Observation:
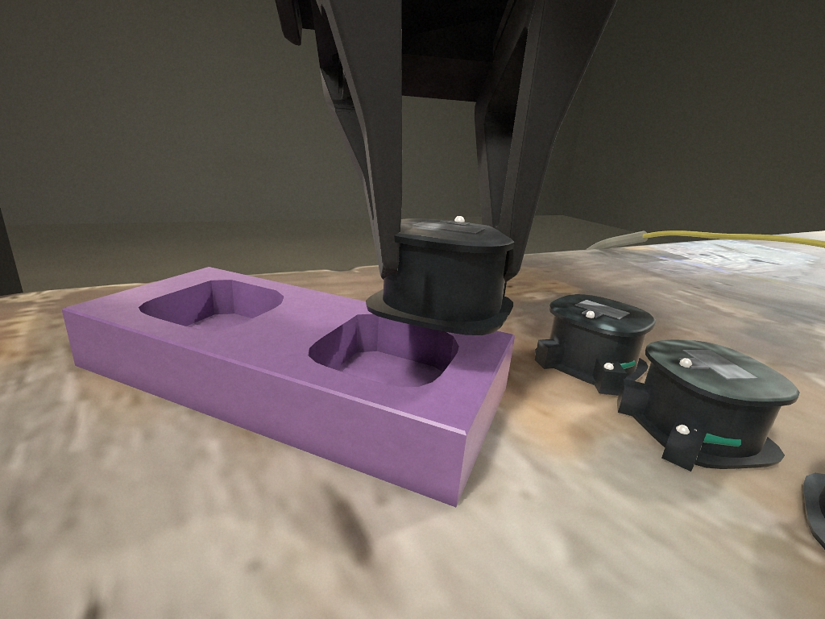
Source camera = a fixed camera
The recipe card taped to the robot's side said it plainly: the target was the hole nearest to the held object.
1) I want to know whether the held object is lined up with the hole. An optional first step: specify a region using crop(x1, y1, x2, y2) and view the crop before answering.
crop(170, 0, 660, 490)
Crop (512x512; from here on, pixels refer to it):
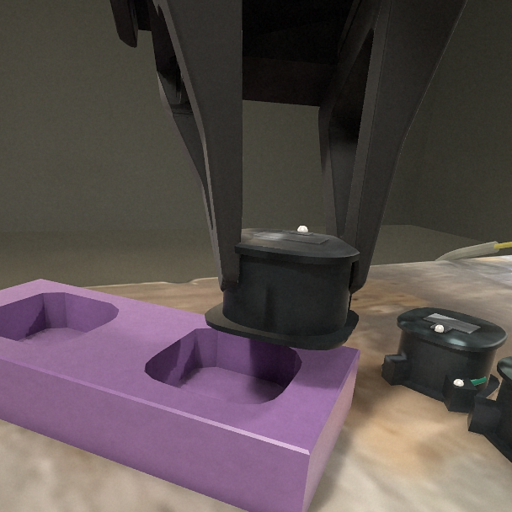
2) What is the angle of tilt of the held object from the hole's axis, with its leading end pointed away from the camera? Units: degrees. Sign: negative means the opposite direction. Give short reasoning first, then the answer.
Leading end at (285, 318)
20 mm back along its center line: (293, 242)
If it were straight, that would be at (293, 242)
The difference has a component of 0.6 px away from the camera
At about 0.81 px/mm, that's 0.6 / 0.81 = 0.7 mm
Its top leans asin(0.7 / 20) = 2° that way, so its leading end points towards the camera
So: -2
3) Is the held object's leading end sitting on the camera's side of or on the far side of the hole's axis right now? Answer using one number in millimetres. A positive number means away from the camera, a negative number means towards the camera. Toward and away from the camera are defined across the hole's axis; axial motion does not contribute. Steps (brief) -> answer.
Leading end at (285, 318), hole at (229, 360)
Gap along the axis ≈ 12.9 mm
Pushed straight in, it lands at (281, 362)
Its miss has a component of 2.1 px away from the camera
Scale that way ≈ 1.63 px/mm
Offset = 2.1 / 1.63 = 1.3 mm
So: 1.3
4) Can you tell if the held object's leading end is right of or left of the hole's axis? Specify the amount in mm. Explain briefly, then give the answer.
Leading end at (285, 318), hole at (229, 360)
Gap along the axis ≈ 12.9 mm
Pushed straight in, it lands at (281, 362)
Its miss has a component of 51.9 px right
Scale that way ≈ 3.69 px/mm
Offset = 51.9 / 3.69 = 14.1 mm
So: Right, 14.1 mm
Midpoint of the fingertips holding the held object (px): (290, 292)
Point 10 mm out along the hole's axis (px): (231, 326)
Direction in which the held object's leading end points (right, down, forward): [-0.07, 0.94, 0.33]
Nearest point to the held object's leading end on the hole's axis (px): (231, 315)
